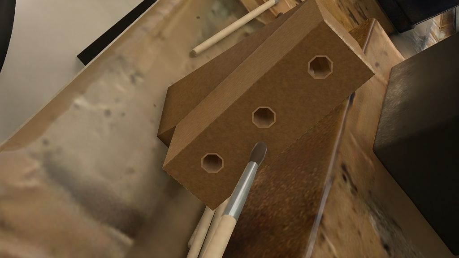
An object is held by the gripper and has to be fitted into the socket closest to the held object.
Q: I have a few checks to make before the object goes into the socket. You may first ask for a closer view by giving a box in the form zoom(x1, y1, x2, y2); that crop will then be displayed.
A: zoom(220, 80, 330, 190)
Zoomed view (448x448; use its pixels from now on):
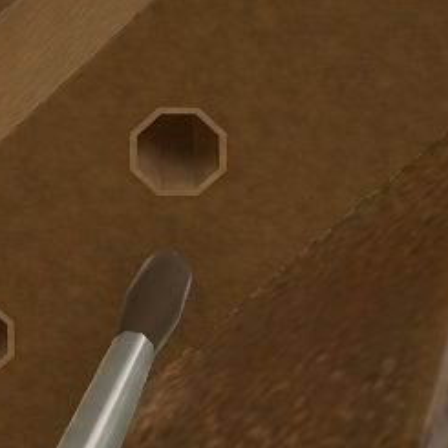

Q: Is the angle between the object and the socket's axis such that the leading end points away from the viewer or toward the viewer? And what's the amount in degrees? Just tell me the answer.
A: 8° toward

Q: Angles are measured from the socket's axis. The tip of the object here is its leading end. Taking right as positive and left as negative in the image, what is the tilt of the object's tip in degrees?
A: 15°
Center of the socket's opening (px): (178, 152)
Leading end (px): (176, 252)
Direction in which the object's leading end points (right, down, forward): [0.29, -0.53, 0.79]
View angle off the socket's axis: 24°
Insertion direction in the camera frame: [0.05, -0.43, 0.90]
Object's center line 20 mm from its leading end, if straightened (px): (178, 340)
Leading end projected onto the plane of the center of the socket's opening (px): (175, 153)
